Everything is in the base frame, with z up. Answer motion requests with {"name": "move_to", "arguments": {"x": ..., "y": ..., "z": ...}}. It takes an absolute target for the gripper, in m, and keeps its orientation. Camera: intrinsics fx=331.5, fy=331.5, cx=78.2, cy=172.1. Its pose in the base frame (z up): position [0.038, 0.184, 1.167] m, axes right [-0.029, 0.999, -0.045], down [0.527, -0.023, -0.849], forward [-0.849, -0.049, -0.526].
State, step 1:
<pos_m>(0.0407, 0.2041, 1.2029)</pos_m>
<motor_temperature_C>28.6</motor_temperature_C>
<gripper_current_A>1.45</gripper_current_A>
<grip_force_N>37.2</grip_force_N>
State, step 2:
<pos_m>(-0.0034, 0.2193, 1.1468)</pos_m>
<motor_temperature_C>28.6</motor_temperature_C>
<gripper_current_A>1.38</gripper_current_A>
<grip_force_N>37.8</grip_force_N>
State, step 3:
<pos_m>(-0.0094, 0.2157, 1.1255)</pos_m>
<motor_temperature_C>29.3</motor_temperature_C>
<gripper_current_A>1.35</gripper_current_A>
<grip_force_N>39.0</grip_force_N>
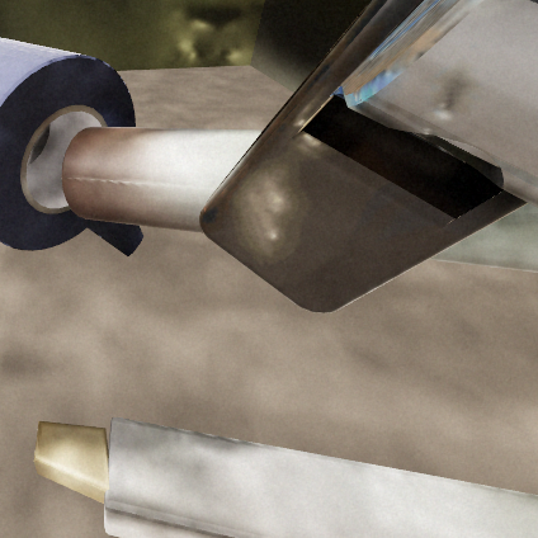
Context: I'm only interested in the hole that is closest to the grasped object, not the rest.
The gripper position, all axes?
(-0.0094, 0.2157, 1.1255)

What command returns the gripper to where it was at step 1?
{"name": "move_to", "arguments": {"x": 0.0407, "y": 0.2041, "z": 1.2029}}
